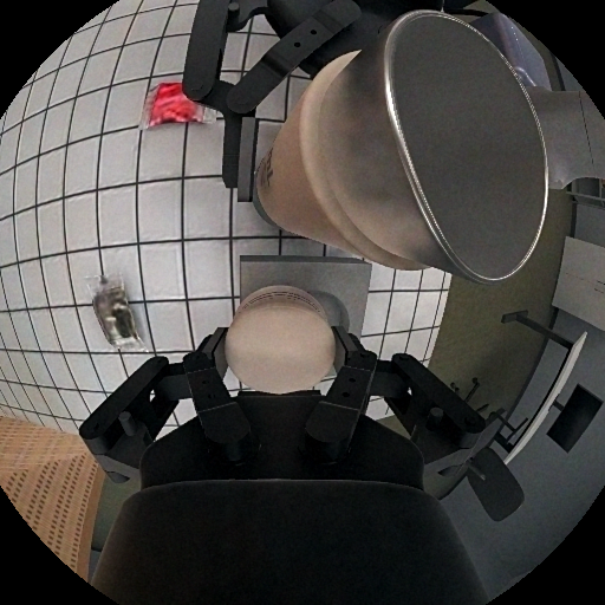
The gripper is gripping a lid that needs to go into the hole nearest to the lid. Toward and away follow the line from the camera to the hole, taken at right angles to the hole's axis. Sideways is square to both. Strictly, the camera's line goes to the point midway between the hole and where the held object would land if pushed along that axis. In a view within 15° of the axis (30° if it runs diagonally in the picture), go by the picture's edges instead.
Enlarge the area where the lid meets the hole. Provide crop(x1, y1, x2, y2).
crop(160, 130, 450, 420)
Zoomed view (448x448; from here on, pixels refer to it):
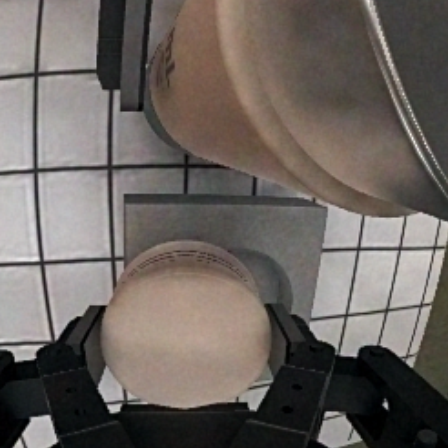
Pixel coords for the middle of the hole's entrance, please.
[233, 311]
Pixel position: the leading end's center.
[186, 311]
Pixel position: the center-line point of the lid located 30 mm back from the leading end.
[185, 349]
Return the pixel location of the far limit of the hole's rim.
[257, 355]
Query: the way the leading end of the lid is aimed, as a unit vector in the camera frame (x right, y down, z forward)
[-0.08, -0.36, 0.93]
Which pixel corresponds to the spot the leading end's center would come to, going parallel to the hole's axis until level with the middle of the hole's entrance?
[178, 294]
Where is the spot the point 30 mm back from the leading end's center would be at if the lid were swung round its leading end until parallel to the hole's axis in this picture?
[201, 347]
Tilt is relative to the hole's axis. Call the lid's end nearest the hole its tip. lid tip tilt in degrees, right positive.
10
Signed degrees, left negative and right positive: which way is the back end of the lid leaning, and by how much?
-10°
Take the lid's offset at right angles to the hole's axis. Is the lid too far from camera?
No
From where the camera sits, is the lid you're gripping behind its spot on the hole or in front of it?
In front
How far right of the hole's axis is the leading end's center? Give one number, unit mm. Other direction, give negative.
-20
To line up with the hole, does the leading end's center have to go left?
no
